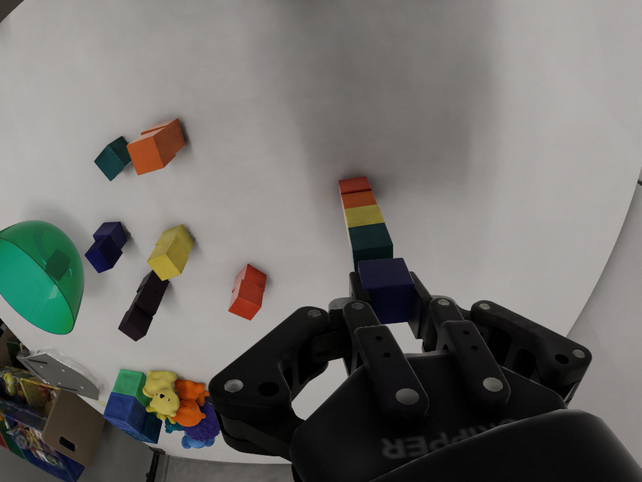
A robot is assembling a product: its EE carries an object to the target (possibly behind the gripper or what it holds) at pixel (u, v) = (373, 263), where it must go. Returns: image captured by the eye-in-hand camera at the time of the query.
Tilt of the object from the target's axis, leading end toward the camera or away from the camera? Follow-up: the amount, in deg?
away, 7.6°

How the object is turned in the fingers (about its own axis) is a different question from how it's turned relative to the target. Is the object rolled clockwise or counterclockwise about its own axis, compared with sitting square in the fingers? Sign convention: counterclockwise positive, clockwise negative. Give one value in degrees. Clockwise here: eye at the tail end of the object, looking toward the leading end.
5.0

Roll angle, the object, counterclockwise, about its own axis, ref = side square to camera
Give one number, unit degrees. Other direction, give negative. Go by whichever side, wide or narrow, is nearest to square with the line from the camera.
-14.2

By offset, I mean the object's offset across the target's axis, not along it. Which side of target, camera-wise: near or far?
Near.

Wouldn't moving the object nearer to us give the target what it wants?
No

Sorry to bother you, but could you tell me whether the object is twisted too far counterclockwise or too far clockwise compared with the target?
Clockwise

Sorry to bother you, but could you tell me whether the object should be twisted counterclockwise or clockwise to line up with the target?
Counterclockwise

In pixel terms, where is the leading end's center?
[380, 277]

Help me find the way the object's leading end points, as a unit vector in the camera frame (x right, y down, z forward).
[0.00, -0.47, 0.88]

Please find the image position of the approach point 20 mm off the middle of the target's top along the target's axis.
[379, 285]

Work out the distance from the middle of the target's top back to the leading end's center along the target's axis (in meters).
0.020 m

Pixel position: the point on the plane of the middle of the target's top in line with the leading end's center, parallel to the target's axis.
[374, 256]
